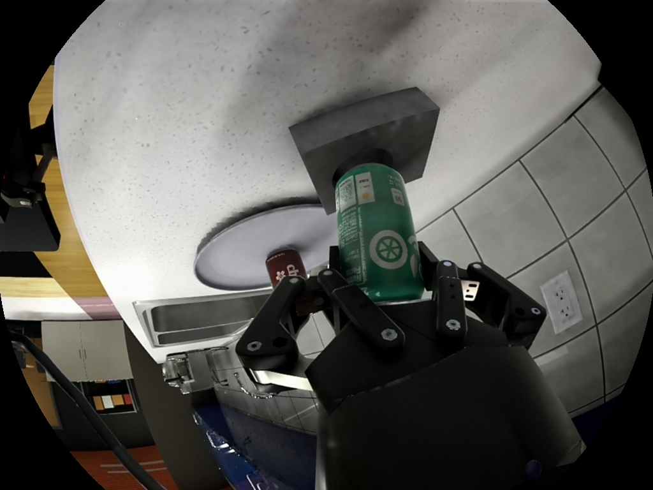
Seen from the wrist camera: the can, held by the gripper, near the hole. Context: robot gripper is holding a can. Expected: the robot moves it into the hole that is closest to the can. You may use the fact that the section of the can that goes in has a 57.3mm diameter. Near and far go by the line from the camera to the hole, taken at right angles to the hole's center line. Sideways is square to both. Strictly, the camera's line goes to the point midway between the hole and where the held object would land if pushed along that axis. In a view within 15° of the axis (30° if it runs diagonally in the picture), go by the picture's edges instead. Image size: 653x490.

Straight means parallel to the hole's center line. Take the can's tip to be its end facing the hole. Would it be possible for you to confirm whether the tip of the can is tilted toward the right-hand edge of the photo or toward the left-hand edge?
It is tilted toward the right-hand edge.
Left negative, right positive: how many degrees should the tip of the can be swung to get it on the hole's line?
-17°
